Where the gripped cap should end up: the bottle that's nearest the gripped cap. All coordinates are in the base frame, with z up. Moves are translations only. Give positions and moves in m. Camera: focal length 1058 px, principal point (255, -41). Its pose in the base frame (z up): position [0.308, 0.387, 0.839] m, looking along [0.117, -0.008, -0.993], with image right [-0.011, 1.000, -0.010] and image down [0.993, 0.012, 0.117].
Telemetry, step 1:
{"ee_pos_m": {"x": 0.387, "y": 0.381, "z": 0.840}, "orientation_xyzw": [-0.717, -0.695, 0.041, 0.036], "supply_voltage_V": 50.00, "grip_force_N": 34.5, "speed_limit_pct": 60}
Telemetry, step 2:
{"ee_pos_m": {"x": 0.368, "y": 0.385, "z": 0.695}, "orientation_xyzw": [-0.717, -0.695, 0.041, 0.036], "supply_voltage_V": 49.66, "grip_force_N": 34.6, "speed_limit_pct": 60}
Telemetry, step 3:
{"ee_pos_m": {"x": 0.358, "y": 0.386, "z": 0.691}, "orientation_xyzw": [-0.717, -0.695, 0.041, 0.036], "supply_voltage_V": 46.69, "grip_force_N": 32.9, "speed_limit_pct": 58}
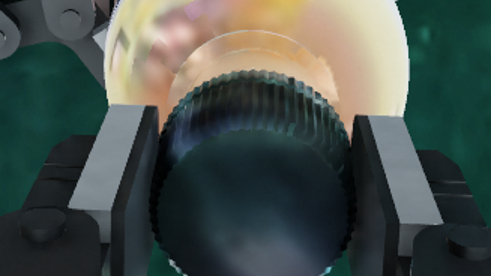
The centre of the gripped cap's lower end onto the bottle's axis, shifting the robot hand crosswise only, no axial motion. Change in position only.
{"x": 0.000, "y": 0.000, "z": 0.000}
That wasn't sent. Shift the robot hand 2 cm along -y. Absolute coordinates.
{"x": 0.358, "y": 0.366, "z": 0.691}
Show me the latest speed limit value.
58%
